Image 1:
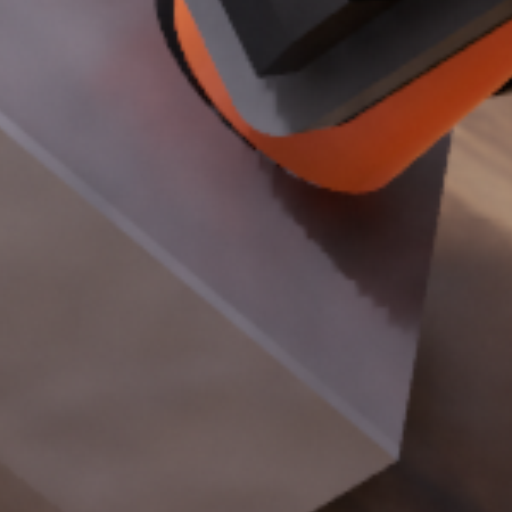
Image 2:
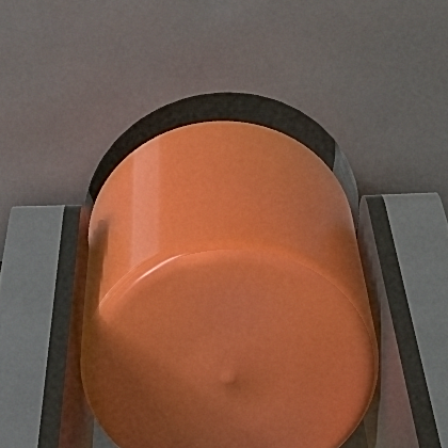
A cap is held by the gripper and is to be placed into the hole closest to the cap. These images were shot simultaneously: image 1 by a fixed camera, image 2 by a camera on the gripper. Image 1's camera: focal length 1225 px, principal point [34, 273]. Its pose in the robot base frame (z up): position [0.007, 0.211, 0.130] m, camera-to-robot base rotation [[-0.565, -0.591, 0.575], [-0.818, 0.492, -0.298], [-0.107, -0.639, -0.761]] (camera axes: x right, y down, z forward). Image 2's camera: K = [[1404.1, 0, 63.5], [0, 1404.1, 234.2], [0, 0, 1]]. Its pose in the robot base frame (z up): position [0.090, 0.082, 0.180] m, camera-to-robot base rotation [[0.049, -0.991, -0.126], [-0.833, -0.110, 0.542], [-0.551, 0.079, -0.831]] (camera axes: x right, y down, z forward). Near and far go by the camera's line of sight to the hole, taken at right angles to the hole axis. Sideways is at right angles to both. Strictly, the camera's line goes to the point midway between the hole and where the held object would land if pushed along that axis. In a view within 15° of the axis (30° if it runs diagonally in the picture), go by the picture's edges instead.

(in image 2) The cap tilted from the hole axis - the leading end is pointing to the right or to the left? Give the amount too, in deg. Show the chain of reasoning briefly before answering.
Leading end at [219, 240]
20 mm back along its center line: [226, 347]
If it were straight, that would be at [239, 345]
The difference has a component of 12.8 px to the left
At about 11.08 px/mm, that's 12.8 / 11.08 = 1.2 mm
Its back end leans asin(1.2 / 20) = 3° that way, so its leading end points to the right
Answer: 3 degrees right
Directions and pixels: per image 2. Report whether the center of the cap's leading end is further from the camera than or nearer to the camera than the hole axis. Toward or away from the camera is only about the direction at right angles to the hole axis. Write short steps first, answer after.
Image 2: leading end at [219, 240], hole at [220, 219]
Image 1: leading end at [290, 76], hole at [272, 70]
Let g be the gap along the axis, d the offset away from image 2's camera, and s the offset to the right in image 2
s ≈ -0.5 mm
In image 2 it looks 2.1 mm out along the axis: 0.47 g + 0.88 d = 2.1
In image 1 it looks 0.8 mm out along the axis: 0.9 g - 0.09 d + 0.42 s = 0.8
Solving: g = 1.3 mm, d = 1.7 mm
Answer: further
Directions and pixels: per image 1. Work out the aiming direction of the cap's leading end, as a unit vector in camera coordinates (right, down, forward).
[-0.51, 0.53, 0.68]
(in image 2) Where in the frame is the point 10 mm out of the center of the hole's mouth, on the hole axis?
[230, 267]
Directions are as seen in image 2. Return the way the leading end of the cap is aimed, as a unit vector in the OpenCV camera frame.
[0.07, -0.48, 0.88]
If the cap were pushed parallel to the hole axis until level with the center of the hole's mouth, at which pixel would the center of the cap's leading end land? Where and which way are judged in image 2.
[218, 234]
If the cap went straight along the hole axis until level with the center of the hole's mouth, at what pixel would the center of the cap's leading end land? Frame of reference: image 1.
[281, 84]
